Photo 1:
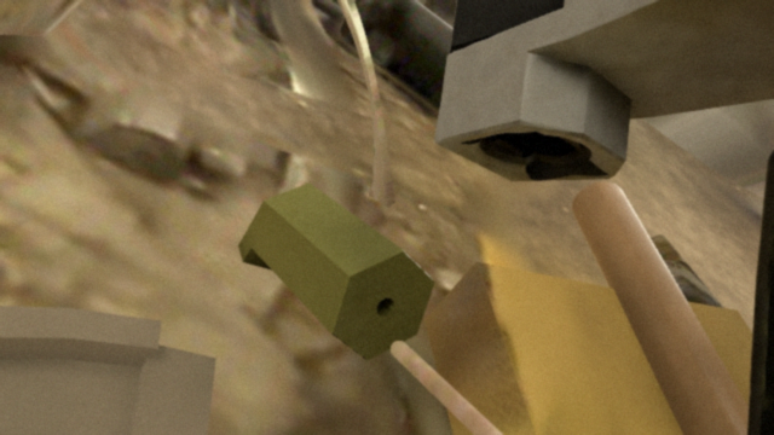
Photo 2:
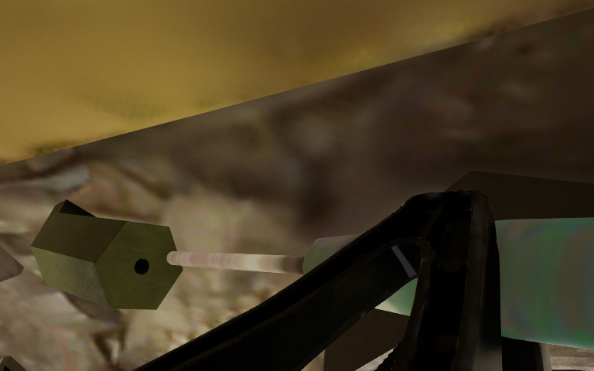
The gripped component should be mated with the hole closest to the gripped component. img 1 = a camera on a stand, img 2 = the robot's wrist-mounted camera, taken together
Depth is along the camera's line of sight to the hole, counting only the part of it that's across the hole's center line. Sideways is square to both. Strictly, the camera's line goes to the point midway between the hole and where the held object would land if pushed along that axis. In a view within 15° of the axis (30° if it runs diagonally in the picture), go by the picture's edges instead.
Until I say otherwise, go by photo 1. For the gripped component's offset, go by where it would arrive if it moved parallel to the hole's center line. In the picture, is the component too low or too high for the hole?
It's too low in the picture.
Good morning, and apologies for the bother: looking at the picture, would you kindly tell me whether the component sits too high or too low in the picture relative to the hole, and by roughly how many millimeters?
Too low, by 5.0 mm
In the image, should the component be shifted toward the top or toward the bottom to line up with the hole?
Toward the top
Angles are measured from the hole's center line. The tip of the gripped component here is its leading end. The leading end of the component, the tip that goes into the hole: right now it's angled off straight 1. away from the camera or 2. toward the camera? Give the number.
2
